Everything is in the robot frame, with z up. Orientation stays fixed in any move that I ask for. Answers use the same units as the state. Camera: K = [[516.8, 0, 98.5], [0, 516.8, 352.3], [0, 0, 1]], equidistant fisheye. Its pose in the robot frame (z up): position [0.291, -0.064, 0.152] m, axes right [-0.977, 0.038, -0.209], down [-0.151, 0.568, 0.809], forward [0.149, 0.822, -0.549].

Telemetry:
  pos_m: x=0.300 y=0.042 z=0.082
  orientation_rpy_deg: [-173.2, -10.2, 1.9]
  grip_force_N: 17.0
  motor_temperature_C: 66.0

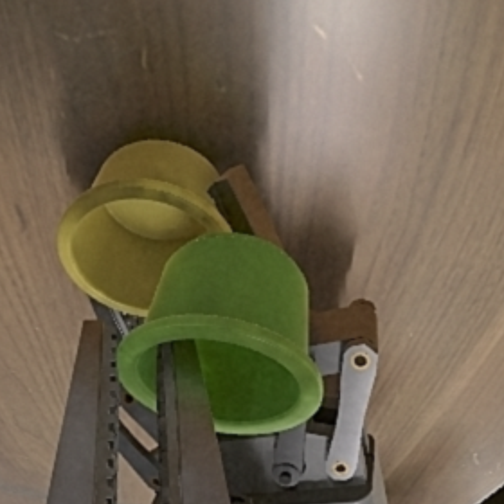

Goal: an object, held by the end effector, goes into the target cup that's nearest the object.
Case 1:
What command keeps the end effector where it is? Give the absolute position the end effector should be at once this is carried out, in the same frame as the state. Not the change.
x=0.300 y=0.042 z=0.082
